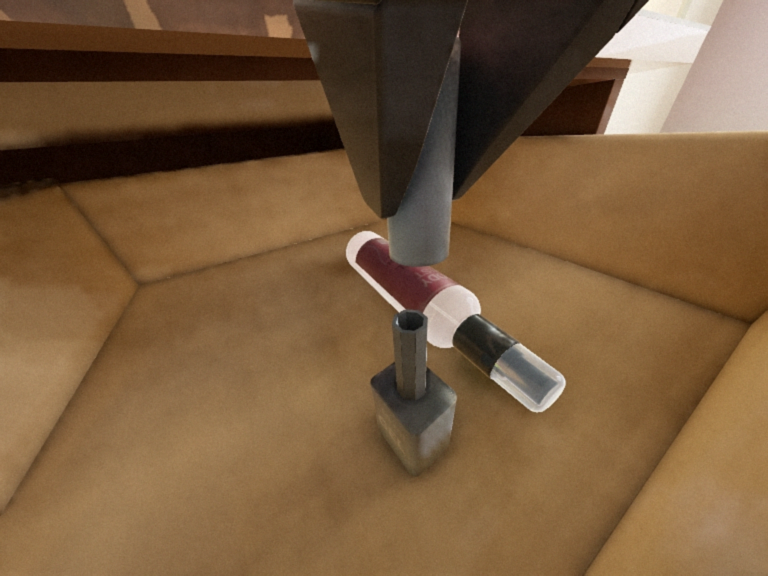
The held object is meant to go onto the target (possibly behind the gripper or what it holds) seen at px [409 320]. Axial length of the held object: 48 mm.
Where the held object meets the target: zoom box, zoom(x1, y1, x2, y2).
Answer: zoom(260, 140, 530, 410)
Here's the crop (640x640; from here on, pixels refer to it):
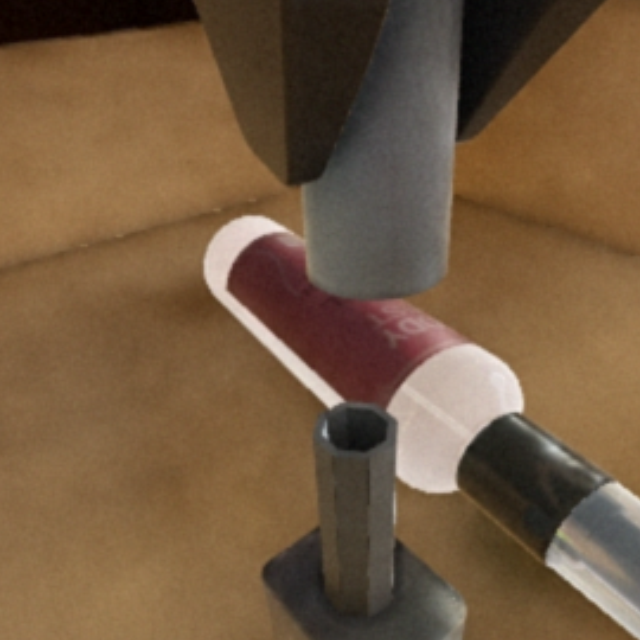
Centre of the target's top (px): (355, 428)
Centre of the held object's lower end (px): (375, 267)
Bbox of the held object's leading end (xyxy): [307, 240, 447, 300]
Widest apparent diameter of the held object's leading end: 141 px
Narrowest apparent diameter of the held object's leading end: 60 px
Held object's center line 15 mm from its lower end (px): (375, 141)
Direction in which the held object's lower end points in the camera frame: [0.09, 0.83, 0.55]
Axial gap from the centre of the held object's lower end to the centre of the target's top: 25.4 mm
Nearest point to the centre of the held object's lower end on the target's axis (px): (351, 273)
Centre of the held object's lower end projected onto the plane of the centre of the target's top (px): (375, 421)
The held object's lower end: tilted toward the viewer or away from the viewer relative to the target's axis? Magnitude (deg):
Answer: 0.8° toward
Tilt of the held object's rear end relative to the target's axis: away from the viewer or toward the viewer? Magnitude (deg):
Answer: 0.8° away
